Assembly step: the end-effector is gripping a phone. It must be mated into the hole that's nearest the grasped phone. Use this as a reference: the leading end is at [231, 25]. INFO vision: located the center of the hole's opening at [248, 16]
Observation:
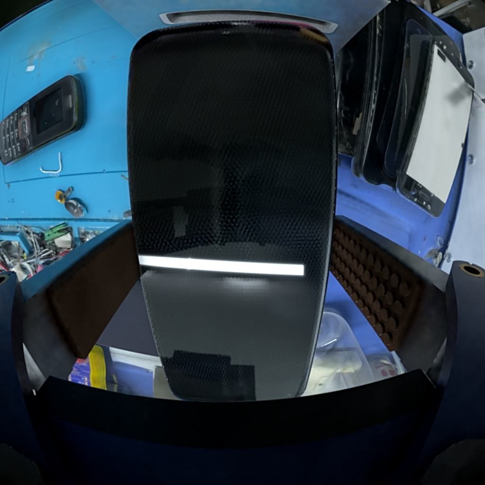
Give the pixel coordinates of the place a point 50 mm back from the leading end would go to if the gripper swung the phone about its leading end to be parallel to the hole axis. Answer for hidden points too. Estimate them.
[221, 146]
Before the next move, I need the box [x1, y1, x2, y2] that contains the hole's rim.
[164, 13, 332, 32]
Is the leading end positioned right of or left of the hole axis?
left
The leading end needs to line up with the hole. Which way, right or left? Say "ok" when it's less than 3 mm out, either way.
right
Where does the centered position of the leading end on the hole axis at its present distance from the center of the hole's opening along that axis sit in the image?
[245, 44]
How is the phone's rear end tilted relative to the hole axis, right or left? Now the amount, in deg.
right, 4°
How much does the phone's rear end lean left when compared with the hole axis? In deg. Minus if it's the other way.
-4
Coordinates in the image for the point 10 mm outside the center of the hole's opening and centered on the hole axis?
[246, 32]
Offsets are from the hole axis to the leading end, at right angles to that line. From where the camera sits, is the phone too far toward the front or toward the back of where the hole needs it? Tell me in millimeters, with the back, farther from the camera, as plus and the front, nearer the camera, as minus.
-18 mm
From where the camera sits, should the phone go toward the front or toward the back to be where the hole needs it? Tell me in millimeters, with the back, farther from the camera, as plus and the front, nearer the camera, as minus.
+18 mm
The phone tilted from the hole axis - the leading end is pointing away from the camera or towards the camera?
away
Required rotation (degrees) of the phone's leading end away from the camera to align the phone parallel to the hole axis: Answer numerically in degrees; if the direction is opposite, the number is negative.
-5
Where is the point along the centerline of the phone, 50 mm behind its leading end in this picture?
[231, 145]
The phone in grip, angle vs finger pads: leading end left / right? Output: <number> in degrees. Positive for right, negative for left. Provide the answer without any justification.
0
